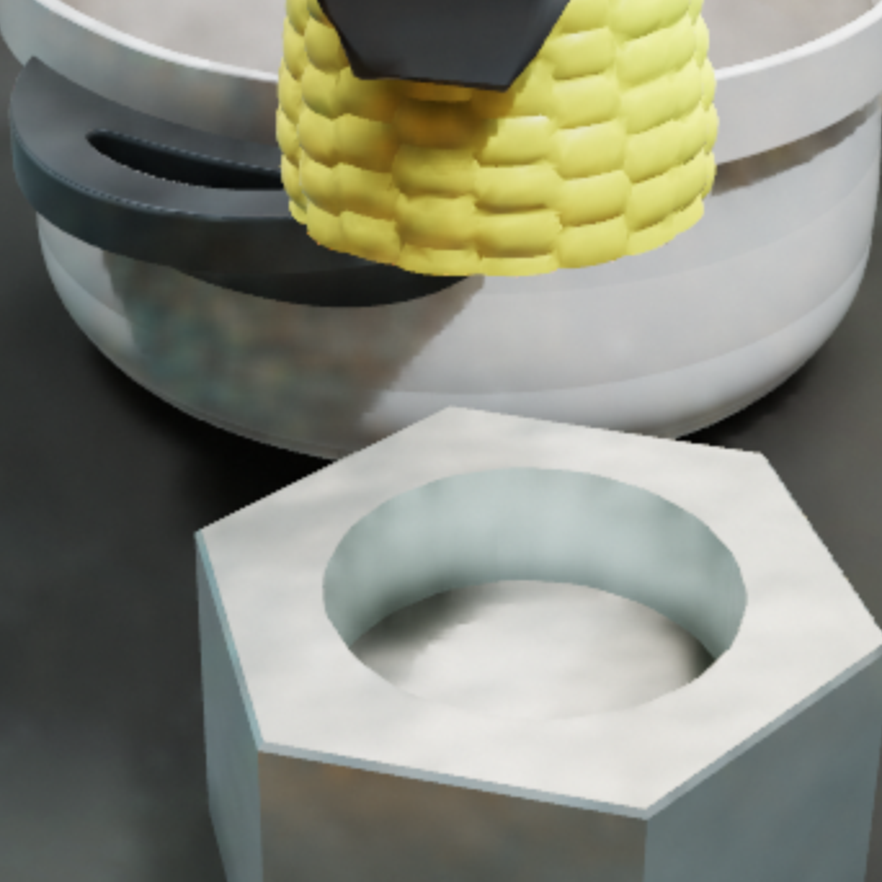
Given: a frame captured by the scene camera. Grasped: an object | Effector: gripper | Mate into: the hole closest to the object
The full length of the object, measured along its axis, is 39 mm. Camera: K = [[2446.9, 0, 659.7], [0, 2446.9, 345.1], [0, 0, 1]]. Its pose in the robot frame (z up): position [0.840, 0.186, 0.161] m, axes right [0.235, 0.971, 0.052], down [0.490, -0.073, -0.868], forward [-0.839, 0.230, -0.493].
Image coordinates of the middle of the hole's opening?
[536, 583]
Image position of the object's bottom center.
[502, 194]
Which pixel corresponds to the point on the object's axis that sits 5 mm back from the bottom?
[501, 138]
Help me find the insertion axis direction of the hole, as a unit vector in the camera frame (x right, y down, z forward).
[-0.05, 0.87, 0.49]
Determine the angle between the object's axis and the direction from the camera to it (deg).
69°
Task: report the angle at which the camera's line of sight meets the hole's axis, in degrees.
55°
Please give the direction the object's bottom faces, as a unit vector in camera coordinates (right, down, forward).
[0.00, 0.91, 0.42]
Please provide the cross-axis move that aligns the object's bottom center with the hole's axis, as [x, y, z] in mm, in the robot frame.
[6.6, 2.6, 0.0]
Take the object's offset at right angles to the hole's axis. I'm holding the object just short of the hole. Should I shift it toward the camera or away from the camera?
I should shift it toward the camera.
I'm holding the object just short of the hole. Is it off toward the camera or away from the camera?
It's off away from the camera.
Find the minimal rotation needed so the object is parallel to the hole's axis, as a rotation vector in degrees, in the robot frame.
[-2, 5, 0]
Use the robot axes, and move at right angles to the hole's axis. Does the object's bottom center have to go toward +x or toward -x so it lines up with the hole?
+x
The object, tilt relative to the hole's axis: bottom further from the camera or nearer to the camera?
Nearer
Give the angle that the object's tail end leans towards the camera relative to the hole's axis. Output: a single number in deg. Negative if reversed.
-5
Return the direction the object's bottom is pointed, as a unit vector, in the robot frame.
[0.09, 0.03, -1.00]
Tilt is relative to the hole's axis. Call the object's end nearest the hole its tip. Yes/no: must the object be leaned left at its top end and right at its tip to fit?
no
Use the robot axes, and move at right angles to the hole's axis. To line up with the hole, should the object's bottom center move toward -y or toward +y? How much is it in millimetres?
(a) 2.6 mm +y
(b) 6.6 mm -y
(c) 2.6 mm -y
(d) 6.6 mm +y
a
